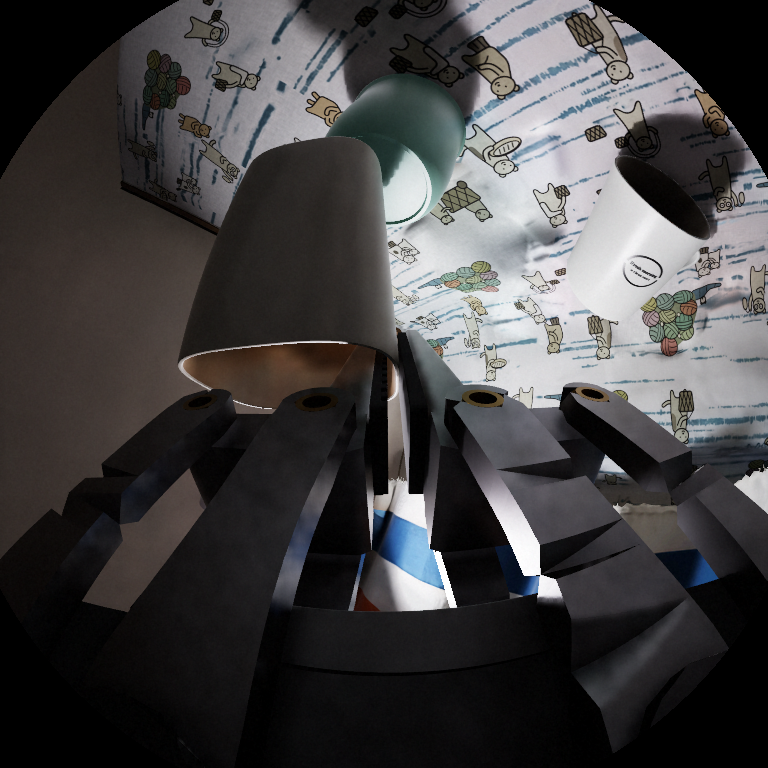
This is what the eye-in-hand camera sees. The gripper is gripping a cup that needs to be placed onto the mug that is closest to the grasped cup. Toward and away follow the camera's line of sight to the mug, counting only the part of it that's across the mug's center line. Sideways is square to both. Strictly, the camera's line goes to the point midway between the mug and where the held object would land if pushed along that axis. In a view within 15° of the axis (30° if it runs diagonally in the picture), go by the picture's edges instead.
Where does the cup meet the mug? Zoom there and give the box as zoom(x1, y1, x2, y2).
zoom(90, 10, 530, 450)
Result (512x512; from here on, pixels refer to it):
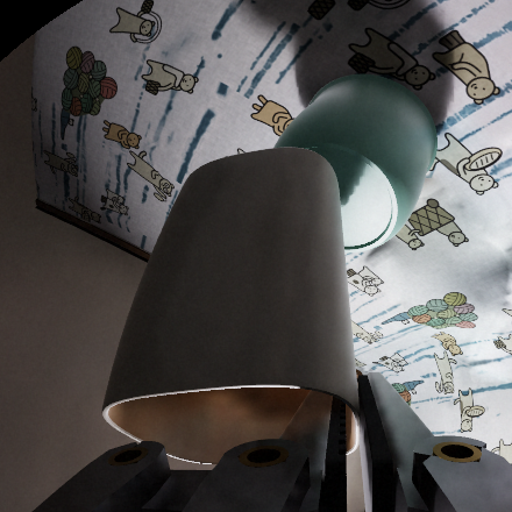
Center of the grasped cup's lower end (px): (265, 211)
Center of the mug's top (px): (330, 203)
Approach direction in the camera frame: [0.27, -0.92, 0.27]
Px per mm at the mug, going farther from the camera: 1.6
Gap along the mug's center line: 22 mm
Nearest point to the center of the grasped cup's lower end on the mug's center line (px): (316, 229)
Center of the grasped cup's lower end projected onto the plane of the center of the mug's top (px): (283, 185)
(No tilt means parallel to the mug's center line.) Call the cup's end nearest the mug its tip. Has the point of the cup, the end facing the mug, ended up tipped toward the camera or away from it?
Away from it
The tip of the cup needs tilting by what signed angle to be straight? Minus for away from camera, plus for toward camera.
+9°
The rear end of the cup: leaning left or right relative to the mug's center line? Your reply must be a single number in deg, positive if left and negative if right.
-15
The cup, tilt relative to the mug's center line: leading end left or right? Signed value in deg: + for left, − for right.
+15
